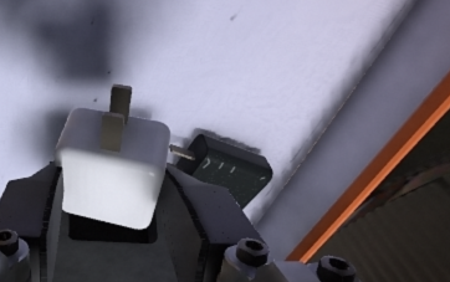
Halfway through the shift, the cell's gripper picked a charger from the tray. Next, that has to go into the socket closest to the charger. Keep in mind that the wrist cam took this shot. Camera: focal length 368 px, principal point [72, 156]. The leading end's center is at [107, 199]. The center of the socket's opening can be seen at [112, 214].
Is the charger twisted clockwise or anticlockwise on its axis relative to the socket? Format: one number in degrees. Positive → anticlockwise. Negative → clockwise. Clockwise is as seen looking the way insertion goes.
-13
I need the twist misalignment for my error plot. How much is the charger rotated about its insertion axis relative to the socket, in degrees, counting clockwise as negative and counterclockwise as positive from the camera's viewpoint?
-13°
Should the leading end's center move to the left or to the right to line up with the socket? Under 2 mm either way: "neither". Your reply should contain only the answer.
right
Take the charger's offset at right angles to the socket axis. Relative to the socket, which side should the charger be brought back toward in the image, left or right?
Right
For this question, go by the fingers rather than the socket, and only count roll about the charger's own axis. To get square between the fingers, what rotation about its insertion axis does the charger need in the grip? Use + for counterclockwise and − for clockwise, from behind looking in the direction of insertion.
13°
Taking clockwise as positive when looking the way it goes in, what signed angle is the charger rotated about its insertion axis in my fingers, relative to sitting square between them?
13°
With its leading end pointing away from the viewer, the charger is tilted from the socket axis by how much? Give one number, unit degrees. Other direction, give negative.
-5
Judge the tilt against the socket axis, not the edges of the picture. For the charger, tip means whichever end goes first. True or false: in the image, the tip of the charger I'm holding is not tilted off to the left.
True
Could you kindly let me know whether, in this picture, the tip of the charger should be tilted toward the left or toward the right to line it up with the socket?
The tip should be tilted toward the left.
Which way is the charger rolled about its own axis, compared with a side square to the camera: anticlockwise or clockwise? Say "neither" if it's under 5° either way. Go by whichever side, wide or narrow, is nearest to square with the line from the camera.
clockwise
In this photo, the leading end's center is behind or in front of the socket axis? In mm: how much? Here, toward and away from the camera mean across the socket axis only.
0.1 mm behind
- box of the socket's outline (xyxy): [66, 186, 158, 244]
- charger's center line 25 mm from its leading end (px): [111, 159]
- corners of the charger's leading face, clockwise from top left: [76, 169], [151, 186], [143, 232], [61, 212]
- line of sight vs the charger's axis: 33°
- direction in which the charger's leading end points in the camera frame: [0.02, 0.63, 0.78]
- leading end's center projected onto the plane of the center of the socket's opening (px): [105, 212]
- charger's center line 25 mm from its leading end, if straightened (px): [113, 165]
